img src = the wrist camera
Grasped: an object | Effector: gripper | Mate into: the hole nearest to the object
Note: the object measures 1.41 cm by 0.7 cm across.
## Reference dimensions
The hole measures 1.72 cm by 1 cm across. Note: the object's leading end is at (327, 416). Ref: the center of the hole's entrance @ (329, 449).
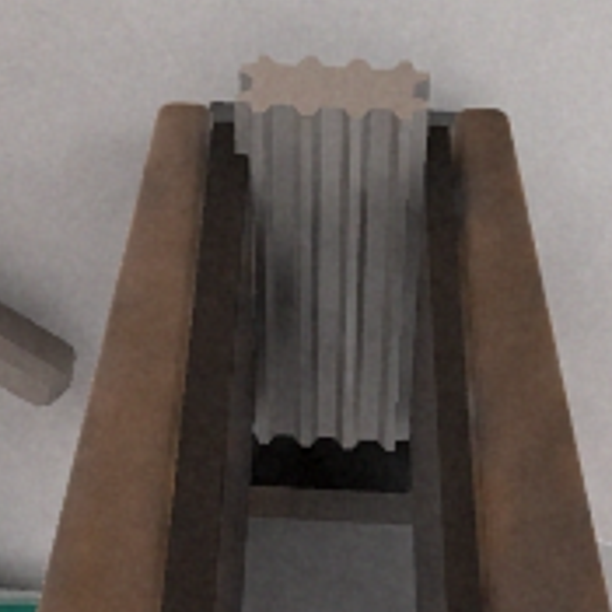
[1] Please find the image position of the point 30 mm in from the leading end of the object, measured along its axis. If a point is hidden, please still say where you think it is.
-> (332, 149)
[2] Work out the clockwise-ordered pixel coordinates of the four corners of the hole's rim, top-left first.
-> (240, 406), (427, 415), (423, 495), (228, 484)
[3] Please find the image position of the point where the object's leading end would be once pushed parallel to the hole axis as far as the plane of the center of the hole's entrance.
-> (328, 476)
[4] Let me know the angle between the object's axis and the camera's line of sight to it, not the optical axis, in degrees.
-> 42.0°
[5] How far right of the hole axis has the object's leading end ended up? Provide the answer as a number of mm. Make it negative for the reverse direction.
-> -0.1
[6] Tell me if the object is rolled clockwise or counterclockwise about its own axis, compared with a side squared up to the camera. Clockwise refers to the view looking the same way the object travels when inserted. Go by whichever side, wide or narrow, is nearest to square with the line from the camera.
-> Clockwise
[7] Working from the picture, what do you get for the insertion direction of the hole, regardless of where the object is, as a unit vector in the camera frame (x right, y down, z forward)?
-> [0.01, 0.79, 0.61]
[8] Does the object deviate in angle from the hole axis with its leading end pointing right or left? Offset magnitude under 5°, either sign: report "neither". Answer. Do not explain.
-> neither
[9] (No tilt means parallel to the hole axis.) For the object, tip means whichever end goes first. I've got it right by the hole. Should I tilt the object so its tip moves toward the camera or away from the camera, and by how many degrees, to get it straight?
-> Tip toward the camera, 4.3°
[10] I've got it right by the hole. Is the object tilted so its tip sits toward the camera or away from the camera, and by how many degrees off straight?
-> Tip away from the camera, 4.3°
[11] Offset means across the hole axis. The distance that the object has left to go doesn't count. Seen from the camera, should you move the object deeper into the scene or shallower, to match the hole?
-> Deeper
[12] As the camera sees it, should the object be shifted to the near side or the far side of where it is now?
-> the far side
